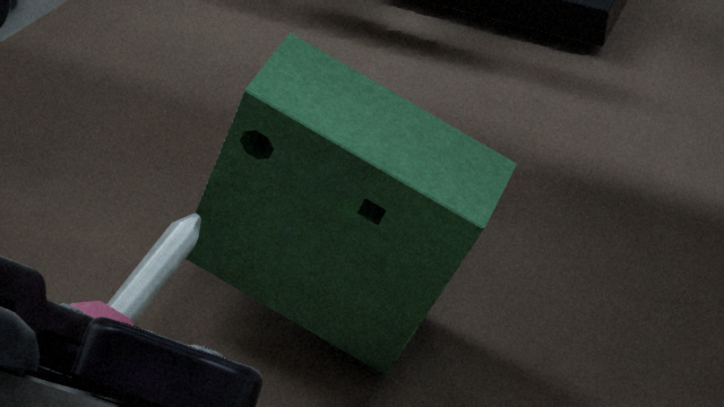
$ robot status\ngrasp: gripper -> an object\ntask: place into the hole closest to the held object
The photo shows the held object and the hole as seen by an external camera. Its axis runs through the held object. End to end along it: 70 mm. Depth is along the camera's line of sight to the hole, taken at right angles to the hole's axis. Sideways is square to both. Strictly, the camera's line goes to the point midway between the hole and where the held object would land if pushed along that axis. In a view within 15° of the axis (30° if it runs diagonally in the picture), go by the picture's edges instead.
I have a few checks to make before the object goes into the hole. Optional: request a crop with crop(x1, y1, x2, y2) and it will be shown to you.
crop(80, 80, 340, 340)
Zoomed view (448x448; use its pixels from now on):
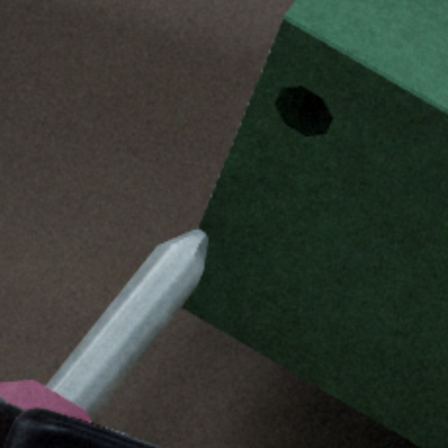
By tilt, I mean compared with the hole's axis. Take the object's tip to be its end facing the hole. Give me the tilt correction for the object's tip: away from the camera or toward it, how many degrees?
Toward the camera, 4.3°
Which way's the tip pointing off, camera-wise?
Away from the camera.
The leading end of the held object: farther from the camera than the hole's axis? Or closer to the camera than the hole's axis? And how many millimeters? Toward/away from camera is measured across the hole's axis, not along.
closer, 2.4 mm
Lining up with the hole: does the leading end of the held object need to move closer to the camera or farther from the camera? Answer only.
farther
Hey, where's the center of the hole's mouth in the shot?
[303, 111]
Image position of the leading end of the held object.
[200, 235]
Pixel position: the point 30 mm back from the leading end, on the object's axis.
[94, 372]
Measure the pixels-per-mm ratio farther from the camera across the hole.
4.7
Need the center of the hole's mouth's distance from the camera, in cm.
34.4 cm
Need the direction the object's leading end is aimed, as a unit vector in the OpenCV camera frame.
[0.36, -0.56, 0.74]
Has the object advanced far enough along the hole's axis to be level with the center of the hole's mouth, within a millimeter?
no
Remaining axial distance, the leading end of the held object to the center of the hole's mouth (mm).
32.2 mm
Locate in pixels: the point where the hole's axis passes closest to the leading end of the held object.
[201, 250]
